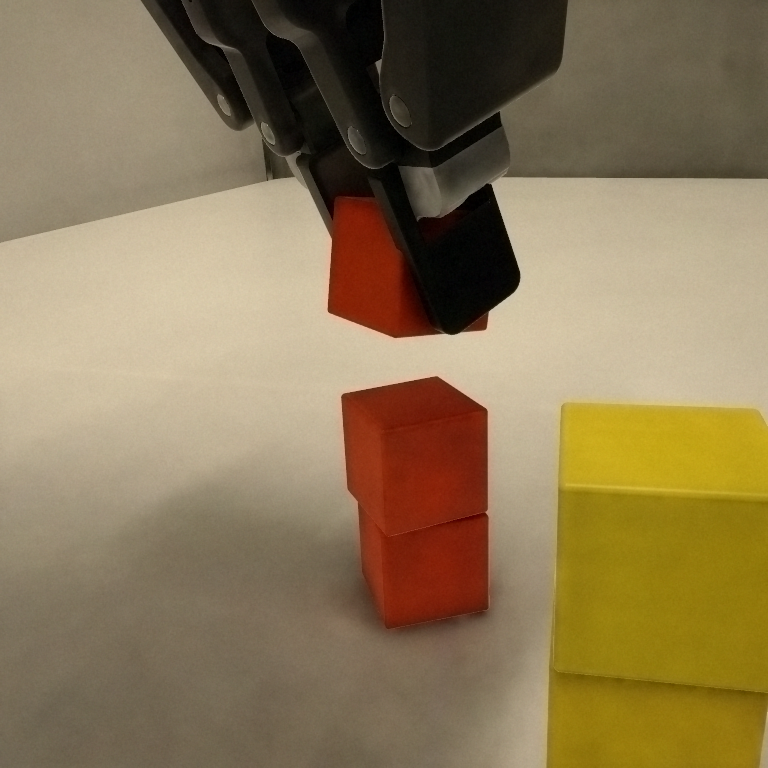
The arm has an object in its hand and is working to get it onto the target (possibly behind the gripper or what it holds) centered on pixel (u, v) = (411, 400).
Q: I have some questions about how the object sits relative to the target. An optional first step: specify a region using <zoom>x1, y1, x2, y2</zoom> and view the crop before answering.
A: <zoom>280, 180, 550, 450</zoom>
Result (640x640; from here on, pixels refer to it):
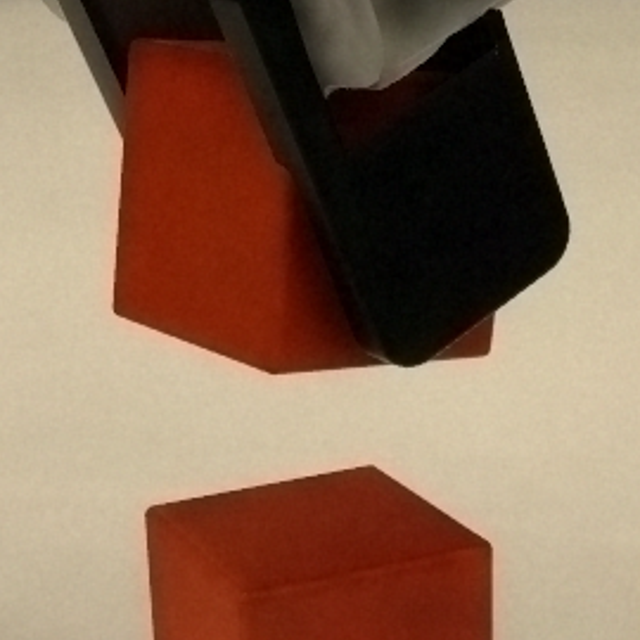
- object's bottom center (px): (298, 336)
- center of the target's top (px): (312, 522)
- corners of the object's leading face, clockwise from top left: (107, 315), (321, 302), (494, 358), (271, 378)
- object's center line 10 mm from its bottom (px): (308, 229)
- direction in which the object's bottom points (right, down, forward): [-0.08, 0.96, 0.28]
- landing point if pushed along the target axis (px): (305, 520)
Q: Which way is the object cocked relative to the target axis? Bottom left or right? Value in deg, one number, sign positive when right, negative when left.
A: -7
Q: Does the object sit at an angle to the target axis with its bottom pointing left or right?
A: left
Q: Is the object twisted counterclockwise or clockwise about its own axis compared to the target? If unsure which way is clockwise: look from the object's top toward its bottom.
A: counterclockwise
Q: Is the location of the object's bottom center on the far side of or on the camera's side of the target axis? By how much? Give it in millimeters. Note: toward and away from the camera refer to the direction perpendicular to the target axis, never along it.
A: far side, 0.7 mm
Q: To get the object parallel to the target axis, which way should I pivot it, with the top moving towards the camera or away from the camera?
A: towards
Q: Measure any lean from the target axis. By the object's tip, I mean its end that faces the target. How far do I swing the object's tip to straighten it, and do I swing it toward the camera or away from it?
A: 4°, away from the camera
